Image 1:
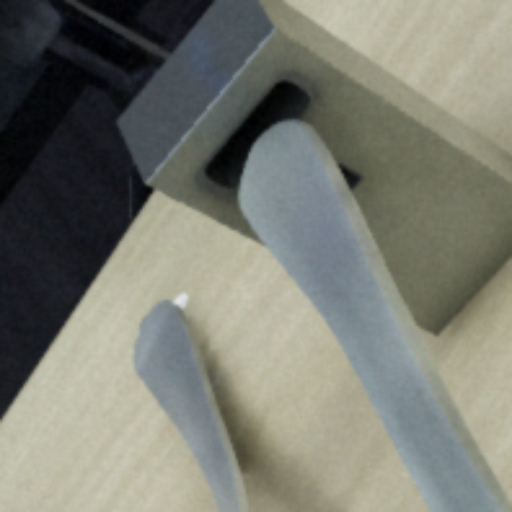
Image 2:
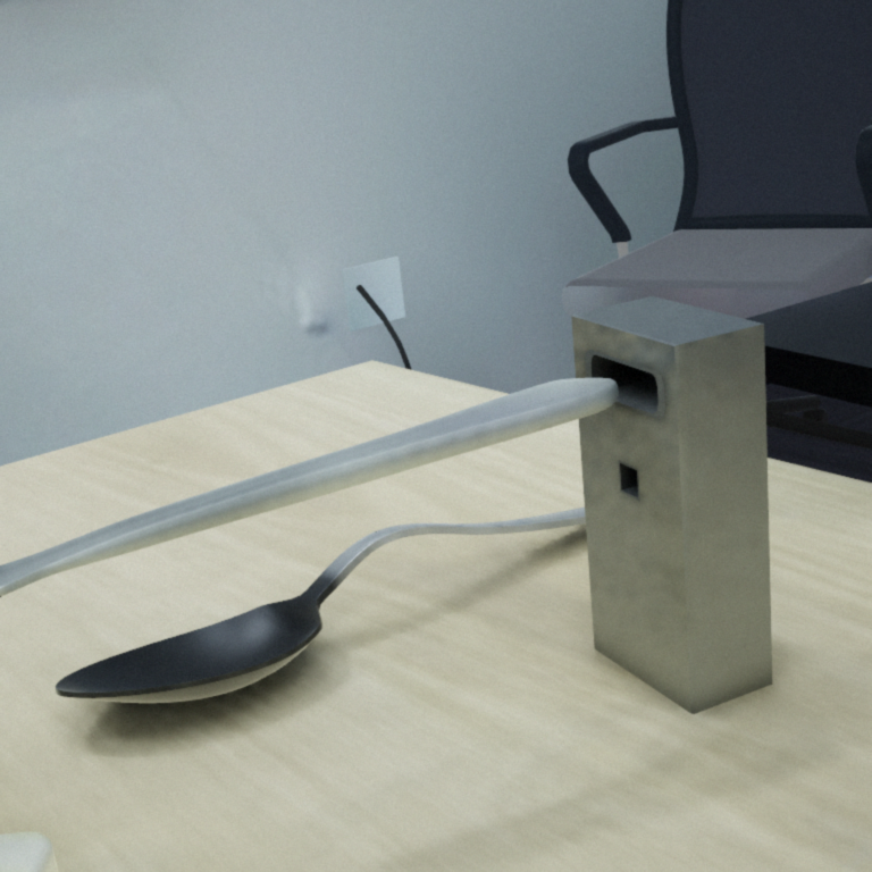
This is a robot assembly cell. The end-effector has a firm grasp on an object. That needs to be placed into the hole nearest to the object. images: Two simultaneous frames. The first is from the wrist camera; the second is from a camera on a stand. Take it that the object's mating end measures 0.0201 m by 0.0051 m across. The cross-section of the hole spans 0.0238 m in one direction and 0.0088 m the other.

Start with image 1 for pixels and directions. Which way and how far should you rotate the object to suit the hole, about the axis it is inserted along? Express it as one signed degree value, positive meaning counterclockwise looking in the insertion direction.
-7°
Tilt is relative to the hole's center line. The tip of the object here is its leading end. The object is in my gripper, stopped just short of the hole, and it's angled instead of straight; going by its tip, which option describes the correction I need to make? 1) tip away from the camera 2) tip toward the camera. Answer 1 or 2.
1
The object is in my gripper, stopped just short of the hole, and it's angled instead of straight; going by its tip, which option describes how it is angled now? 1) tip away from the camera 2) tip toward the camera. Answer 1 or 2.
2
